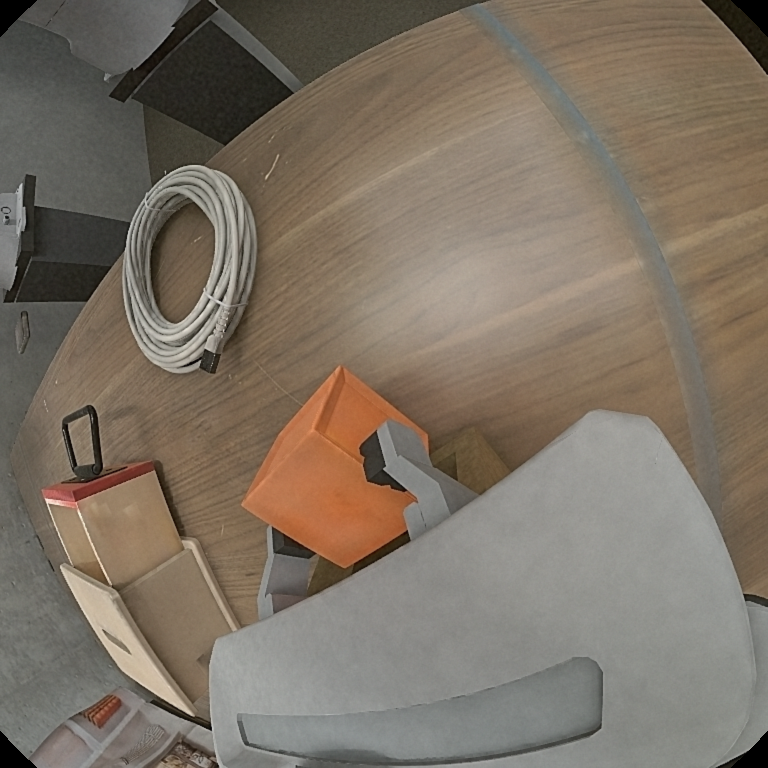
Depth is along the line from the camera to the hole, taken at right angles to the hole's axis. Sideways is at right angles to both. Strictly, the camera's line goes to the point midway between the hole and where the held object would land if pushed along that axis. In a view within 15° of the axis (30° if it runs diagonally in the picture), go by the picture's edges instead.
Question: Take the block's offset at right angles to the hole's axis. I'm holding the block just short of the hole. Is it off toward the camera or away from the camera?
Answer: It's off away from the camera.

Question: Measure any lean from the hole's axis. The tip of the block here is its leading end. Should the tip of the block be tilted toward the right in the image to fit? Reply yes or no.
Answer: no

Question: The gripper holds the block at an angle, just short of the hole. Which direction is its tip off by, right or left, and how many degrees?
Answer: Right, 9 degrees
